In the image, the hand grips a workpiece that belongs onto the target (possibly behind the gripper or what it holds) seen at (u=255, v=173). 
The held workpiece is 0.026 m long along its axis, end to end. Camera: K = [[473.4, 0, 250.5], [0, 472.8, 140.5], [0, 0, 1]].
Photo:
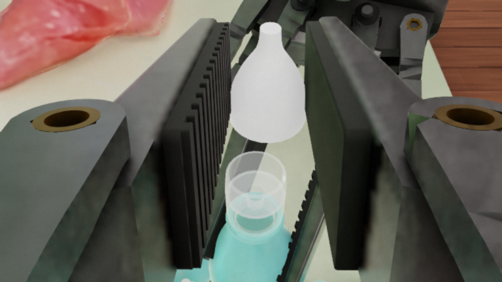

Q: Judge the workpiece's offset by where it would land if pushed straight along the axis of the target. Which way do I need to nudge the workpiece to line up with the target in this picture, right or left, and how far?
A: Left, 2.9 mm
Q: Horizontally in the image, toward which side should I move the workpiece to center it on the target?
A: The left.
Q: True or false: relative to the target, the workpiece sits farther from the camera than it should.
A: False
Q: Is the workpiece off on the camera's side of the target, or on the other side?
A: the camera's side
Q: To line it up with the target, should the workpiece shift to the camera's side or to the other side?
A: the other side
